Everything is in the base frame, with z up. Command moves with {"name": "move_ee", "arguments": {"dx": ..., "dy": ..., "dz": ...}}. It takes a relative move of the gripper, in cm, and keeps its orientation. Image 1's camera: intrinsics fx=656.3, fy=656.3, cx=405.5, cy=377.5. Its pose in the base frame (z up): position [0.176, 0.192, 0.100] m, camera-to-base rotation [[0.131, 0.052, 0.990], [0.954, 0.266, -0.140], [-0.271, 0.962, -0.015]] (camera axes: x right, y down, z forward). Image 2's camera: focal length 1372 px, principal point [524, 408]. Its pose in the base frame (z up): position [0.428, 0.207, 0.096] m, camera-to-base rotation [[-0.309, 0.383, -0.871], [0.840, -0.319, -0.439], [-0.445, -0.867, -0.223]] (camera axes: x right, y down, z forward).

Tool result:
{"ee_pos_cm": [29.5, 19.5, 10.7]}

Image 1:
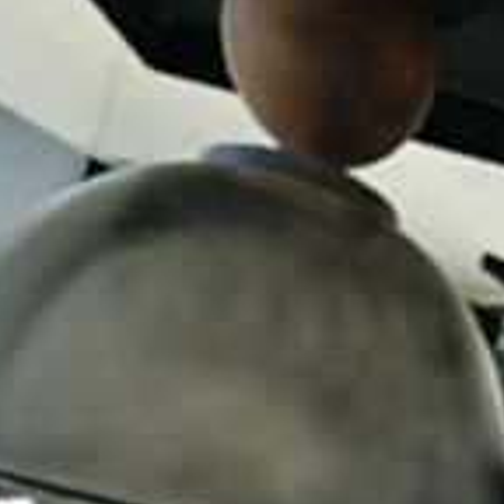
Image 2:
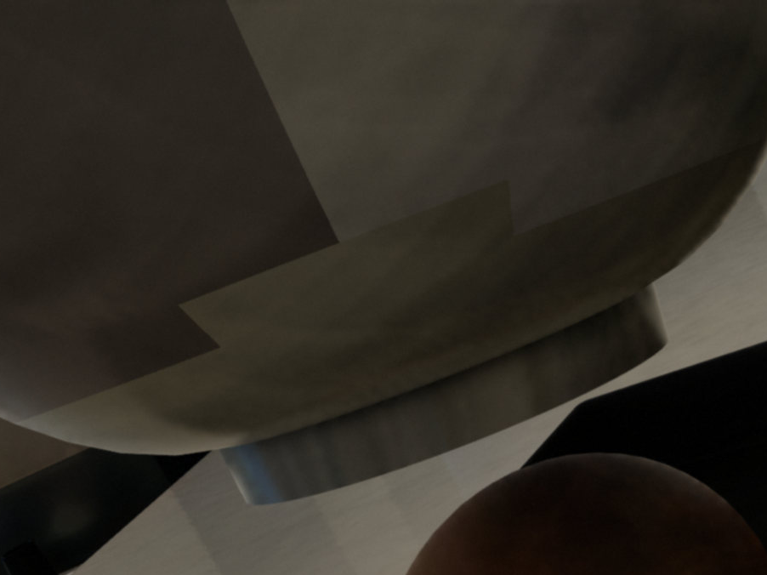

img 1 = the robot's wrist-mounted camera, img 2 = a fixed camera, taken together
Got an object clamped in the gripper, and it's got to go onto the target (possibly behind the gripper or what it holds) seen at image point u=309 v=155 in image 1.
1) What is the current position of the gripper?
[29.5, 19.5, 10.7]

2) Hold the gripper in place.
{"name": "move_ee", "arguments": {"dx": 0.0, "dy": 0.0, "dz": 0.0}}
